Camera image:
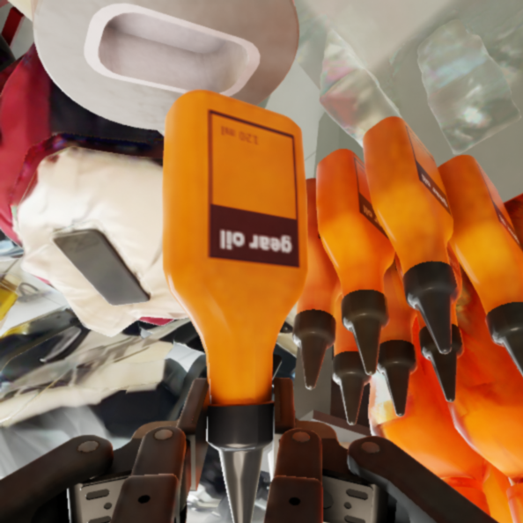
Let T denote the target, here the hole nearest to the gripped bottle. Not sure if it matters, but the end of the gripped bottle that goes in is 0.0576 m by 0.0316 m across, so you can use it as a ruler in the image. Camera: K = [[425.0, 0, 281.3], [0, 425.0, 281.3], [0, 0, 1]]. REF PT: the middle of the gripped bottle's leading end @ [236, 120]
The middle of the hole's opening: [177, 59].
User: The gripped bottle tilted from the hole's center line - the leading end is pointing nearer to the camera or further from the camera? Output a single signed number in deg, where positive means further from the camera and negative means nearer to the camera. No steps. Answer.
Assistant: -0.8
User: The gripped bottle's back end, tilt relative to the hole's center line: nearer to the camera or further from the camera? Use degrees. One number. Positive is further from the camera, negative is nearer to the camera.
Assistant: +0.8
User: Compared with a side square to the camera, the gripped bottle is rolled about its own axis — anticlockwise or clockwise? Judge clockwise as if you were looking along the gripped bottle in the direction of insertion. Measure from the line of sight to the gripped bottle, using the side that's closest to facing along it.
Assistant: Clockwise
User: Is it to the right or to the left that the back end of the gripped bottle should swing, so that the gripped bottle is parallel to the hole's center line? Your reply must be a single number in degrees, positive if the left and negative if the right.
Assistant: -9.5
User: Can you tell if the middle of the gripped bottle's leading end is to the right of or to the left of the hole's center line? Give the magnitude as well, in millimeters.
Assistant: 19 mm right
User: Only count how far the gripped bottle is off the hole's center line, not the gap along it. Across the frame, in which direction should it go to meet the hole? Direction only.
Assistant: left
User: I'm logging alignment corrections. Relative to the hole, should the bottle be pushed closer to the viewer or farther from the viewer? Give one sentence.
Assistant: It should be pushed closer to the viewer.
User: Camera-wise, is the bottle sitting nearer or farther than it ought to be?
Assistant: farther
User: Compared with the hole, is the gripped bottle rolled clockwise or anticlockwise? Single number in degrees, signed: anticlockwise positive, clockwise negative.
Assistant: +1.4
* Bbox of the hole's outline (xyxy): [98, 13, 249, 93]
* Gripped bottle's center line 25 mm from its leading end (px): [236, 174]
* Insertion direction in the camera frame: [-0.20, -0.96, 0.20]
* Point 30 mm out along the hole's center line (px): [189, 125]
